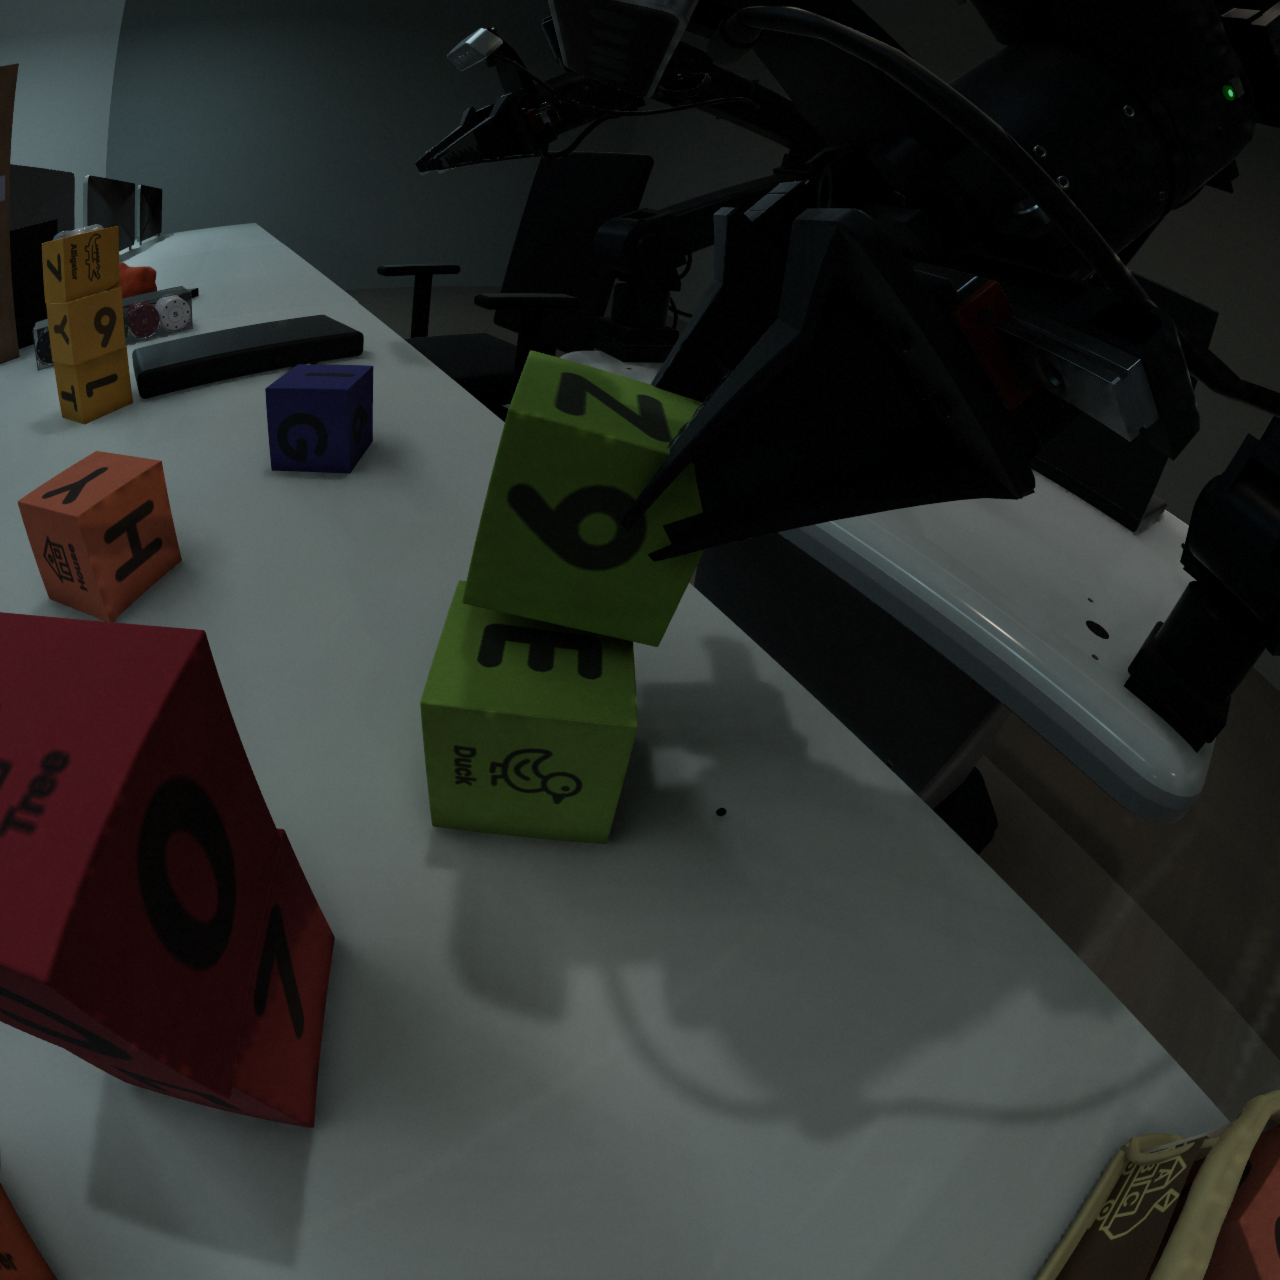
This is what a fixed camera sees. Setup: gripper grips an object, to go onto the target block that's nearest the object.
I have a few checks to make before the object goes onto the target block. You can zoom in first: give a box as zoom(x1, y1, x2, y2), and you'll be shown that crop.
zoom(340, 300, 830, 790)
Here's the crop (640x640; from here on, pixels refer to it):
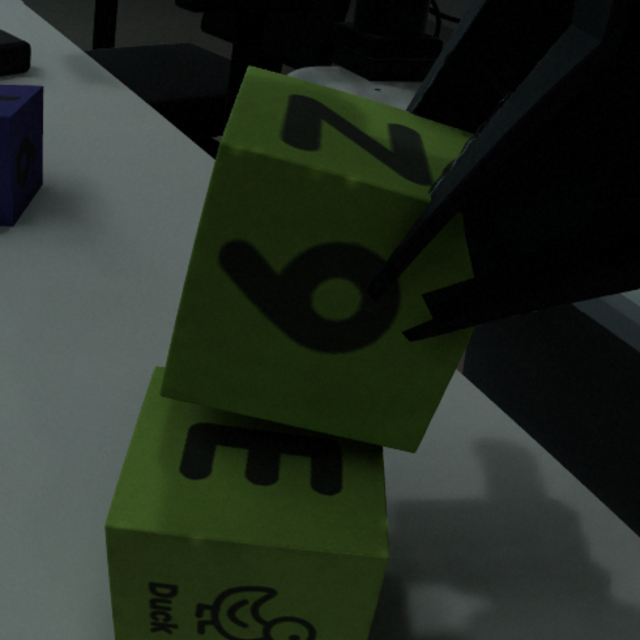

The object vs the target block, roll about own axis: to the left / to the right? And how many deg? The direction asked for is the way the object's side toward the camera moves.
2° right

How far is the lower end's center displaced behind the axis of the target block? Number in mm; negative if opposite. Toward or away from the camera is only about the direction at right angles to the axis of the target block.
22

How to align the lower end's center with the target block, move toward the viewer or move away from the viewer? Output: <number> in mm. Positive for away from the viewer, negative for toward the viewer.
-22

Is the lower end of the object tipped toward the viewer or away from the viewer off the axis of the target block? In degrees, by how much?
1° away

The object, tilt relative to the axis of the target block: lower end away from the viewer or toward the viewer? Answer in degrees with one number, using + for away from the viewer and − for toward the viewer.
1

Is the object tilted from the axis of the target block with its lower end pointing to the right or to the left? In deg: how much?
9° left

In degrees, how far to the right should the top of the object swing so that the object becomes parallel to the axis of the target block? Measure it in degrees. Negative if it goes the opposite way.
-9

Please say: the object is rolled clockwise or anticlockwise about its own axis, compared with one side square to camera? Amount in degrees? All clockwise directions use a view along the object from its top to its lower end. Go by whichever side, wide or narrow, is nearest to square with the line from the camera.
9° anticlockwise

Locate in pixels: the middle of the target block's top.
(257, 450)

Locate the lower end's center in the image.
(293, 352)

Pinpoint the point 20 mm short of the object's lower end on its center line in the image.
(321, 270)

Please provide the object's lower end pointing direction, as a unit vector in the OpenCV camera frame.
[-0.33, 0.74, 0.59]

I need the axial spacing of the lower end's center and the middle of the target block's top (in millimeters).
9

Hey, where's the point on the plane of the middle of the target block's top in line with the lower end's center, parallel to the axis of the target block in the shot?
(288, 386)

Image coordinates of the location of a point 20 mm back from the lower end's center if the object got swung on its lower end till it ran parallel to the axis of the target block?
(305, 266)

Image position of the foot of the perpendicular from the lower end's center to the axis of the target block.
(261, 413)
